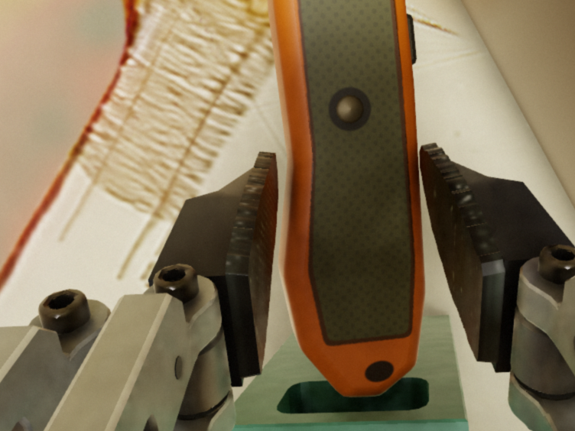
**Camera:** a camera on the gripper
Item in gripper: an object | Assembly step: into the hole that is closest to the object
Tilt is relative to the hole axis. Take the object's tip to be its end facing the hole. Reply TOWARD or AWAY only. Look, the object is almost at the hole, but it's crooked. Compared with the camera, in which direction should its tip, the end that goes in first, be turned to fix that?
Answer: TOWARD

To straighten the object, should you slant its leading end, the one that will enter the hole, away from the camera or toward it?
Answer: toward

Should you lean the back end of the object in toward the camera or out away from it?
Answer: away

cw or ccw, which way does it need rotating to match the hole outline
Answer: cw

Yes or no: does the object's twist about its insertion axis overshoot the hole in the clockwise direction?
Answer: No

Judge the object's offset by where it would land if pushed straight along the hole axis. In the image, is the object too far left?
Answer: No

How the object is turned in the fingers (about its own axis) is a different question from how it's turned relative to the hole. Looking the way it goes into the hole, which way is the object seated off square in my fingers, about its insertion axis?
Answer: Counterclockwise

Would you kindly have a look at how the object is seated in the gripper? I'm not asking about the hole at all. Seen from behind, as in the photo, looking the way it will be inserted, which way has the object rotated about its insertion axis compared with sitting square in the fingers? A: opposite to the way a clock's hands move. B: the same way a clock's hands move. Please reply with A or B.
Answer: A

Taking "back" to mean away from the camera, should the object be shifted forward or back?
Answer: back
